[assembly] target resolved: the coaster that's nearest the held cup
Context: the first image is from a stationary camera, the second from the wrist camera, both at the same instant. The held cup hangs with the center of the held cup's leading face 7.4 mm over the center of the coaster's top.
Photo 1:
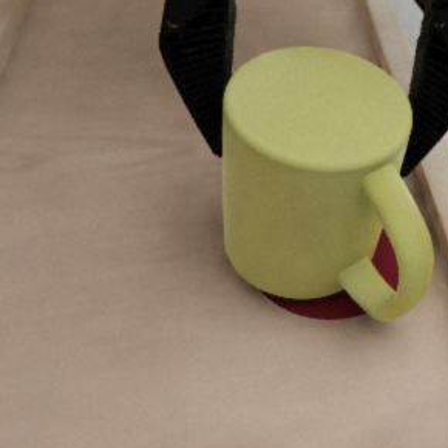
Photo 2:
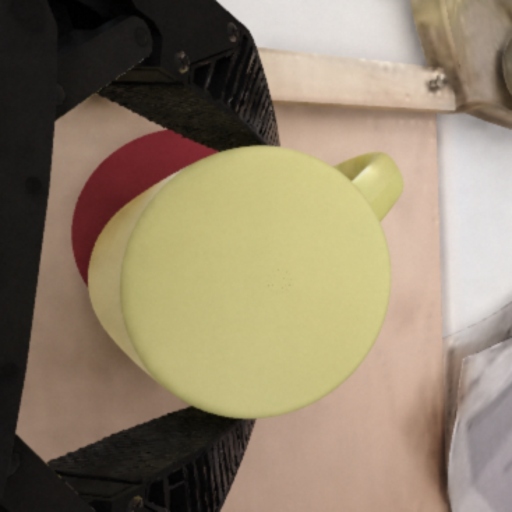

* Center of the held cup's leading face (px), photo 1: (302, 235)
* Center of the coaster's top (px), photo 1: (334, 244)
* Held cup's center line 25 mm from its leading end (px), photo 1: (306, 205)
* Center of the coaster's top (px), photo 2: (198, 233)
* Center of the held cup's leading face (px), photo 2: (197, 274)
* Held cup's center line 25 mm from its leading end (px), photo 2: (212, 275)
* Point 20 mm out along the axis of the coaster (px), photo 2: (208, 237)
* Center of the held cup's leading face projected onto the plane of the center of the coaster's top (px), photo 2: (193, 271)
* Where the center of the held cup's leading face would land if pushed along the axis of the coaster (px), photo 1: (302, 244)
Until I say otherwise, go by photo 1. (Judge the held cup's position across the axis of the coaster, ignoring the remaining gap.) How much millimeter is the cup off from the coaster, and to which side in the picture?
17 mm to the left
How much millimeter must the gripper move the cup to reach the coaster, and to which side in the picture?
17 mm to the right
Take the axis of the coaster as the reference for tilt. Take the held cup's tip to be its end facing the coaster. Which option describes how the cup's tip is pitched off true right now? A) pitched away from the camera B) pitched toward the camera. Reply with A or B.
A
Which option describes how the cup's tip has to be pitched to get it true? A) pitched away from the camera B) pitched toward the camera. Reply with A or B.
B
